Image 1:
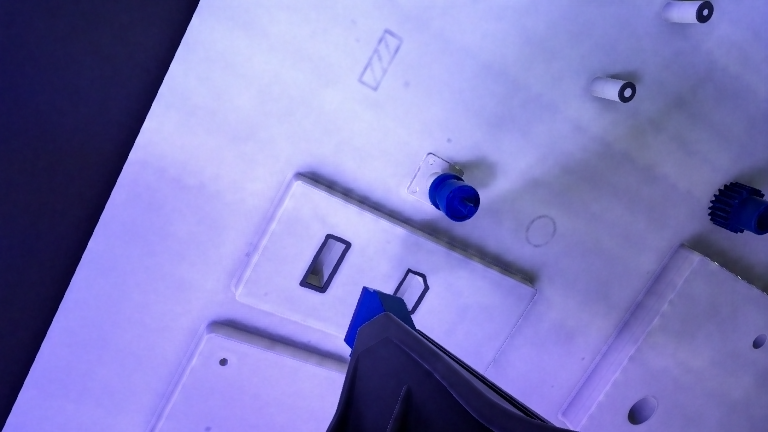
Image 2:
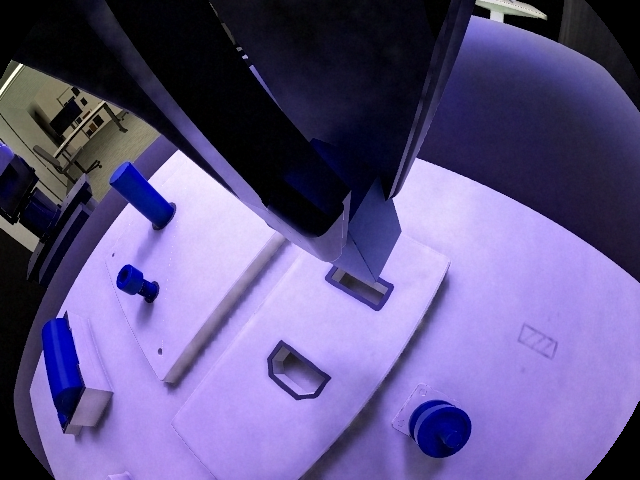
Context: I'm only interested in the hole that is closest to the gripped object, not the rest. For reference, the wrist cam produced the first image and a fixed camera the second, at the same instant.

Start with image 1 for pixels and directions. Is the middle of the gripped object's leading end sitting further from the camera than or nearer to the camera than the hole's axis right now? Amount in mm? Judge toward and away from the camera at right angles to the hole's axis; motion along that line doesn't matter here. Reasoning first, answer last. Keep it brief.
Image 1: leading end at (362, 315), hole at (325, 263)
Image 2: leading end at (334, 247), hole at (359, 282)
Let g be the gap along the axis, d the offset away from image 1's camera, and s the offset to the right in image 1
s ≈ 4.0 mm
In image 1 it looks 19.5 mm out along the axis: 0.47 g + 0.88 d - 0.02 s = 19.5
In image 2 it looks -3.4 mm across the axis (right is positive): -1.0 d + 0.09 s = -3.4
Solving: g = 34.6 mm, d = 3.8 mm
Answer: Further, 3.8 mm
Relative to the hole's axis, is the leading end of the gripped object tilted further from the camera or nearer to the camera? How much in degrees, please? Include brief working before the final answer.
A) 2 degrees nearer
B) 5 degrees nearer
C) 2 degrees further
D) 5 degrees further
Leading end at (362, 315)
10 mm back along its center line: (375, 327)
If it were straight, that would be at (370, 332)
The difference has a component of 2.6 px nearer to the camera
At about 2.75 px/mm, that's 2.6 / 2.75 = 0.9 mm
Its rear end leans asin(0.9 / 10) = 5° that way, so its leading end points further from the camera
Answer: D
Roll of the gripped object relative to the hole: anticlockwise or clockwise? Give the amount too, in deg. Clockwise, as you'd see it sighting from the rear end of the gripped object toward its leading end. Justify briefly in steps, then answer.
Across its leading end, its midline runs from (352, 343) to (372, 288)
Matched to the hole, that would run from (350, 342) to (374, 288)
So it's rolled about 5° anticlockwise
Answer: Anticlockwise, 5 degrees
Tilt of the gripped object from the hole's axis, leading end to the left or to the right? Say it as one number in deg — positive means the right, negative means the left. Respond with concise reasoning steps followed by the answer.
Leading end at (362, 315)
10 mm back along its center line: (375, 327)
If it were straight, that would be at (370, 332)
The difference has a component of 7.0 px to the right
At about 3.37 px/mm, that's 7.0 / 3.37 = 2.1 mm
Its rear end leans asin(2.1 / 10) = 12° that way, so its leading end points to the left
Answer: -12
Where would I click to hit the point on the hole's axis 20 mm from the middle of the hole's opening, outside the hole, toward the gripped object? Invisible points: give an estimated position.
(336, 289)
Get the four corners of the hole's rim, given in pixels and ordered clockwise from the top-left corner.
(329, 237), (347, 245), (322, 289), (304, 282)
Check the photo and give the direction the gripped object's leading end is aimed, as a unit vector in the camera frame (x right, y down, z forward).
[-0.43, -0.17, 0.89]
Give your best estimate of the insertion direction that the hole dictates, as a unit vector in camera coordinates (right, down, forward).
[-0.28, -0.35, 0.89]
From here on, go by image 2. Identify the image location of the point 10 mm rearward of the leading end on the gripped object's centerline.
(332, 228)
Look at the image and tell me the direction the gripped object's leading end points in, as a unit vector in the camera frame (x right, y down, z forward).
[0.08, 0.35, 0.94]
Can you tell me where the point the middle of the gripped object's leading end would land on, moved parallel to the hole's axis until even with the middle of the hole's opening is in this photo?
(351, 296)
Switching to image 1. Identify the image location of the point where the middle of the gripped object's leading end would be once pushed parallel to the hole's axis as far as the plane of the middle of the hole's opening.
(339, 267)
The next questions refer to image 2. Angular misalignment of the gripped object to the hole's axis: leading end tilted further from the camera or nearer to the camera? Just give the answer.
Further
